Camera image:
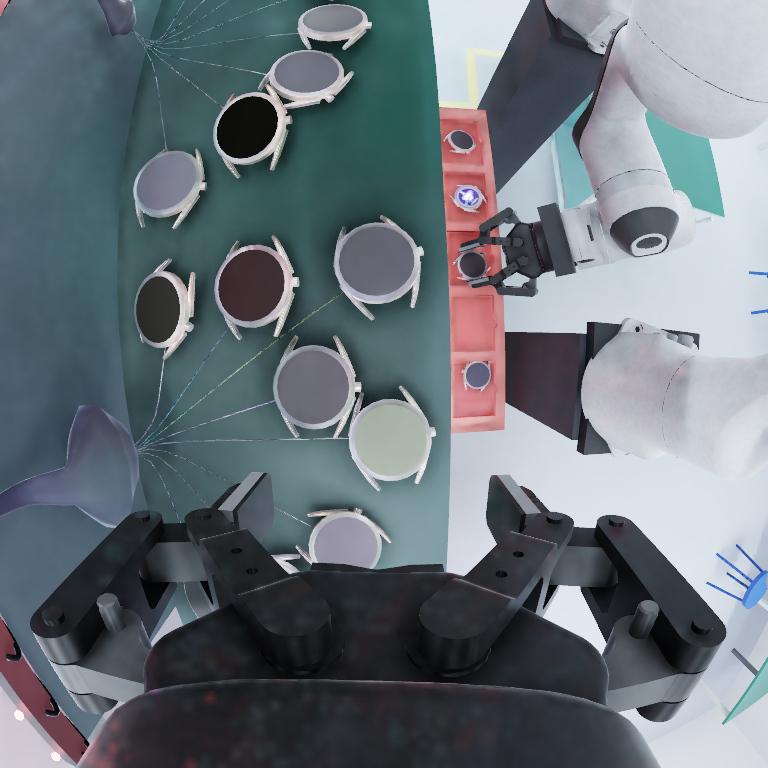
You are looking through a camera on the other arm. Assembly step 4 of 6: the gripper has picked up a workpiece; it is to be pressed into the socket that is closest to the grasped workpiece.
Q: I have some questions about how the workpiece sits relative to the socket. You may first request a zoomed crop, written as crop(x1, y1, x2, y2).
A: crop(370, 180, 510, 320)
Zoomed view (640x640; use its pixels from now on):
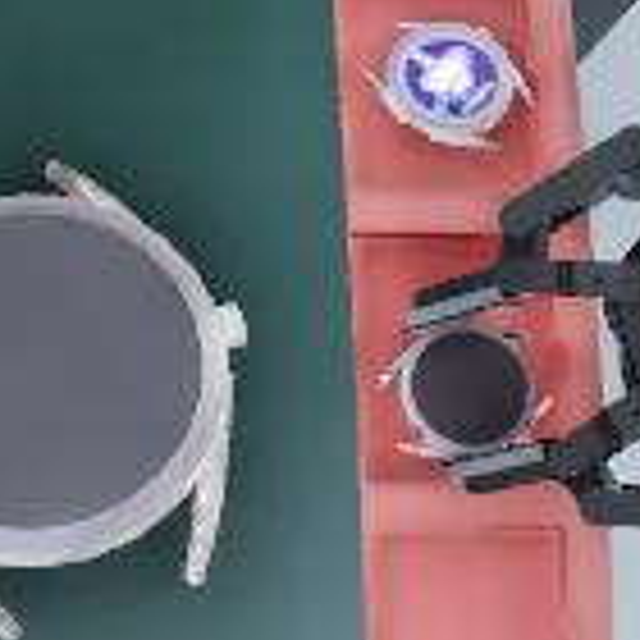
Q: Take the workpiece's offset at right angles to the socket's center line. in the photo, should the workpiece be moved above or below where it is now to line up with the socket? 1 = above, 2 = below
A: 1
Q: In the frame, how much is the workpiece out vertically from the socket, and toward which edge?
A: 15.5 mm, toward the bottom edge
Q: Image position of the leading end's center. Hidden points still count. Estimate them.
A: (463, 393)
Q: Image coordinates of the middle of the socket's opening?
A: (458, 356)
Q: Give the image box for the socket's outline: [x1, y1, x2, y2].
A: [337, 229, 575, 484]
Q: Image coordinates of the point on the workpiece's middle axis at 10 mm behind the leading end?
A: (468, 388)
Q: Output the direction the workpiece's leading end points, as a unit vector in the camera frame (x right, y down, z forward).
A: [0.03, -0.10, 0.99]
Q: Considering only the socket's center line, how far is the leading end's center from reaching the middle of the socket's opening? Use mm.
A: Hard to tell from this far: roughly 2 to 66 mm. A closer look would help.
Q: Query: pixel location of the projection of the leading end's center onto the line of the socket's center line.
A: (466, 350)
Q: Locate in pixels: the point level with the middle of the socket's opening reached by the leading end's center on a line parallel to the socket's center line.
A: (456, 398)
